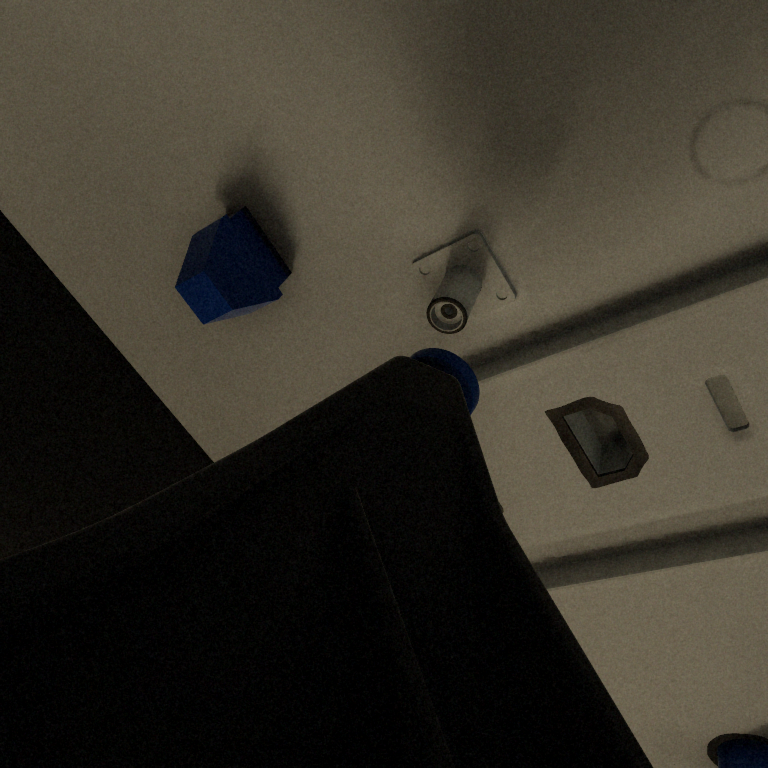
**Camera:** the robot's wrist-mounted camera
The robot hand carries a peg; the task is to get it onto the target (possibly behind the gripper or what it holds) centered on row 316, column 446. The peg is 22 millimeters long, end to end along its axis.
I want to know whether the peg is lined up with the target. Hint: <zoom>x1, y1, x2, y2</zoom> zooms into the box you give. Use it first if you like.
<zoom>370, 250, 560, 440</zoom>
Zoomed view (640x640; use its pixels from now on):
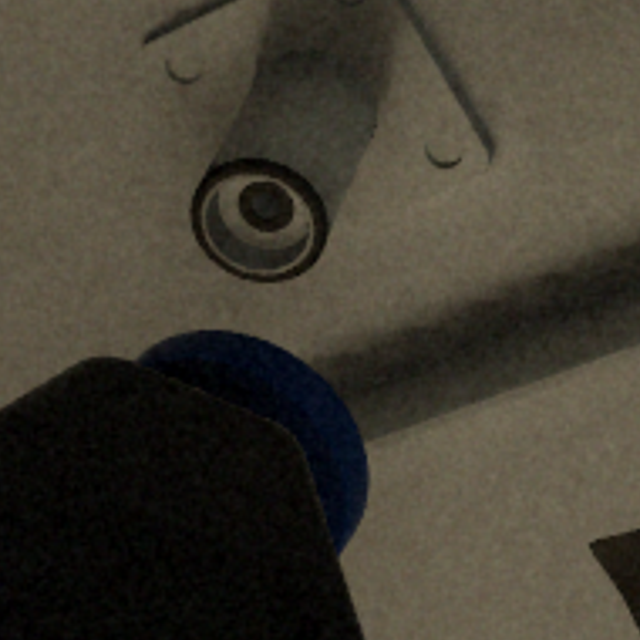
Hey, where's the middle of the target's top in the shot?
(257, 225)
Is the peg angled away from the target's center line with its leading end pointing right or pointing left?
right
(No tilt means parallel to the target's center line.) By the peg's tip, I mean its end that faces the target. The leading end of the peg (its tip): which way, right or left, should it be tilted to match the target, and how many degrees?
Left, 10°
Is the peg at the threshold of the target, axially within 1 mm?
no
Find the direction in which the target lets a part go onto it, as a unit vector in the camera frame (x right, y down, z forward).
[0.30, -0.56, 0.77]
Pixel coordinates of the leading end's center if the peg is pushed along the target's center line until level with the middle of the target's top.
(328, 245)
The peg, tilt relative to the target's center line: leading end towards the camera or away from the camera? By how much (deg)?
3 degrees away
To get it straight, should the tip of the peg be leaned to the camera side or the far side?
Lean it 3° to the camera side.
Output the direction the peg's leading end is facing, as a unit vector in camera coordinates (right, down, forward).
[0.43, -0.45, 0.78]
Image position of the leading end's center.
(238, 454)
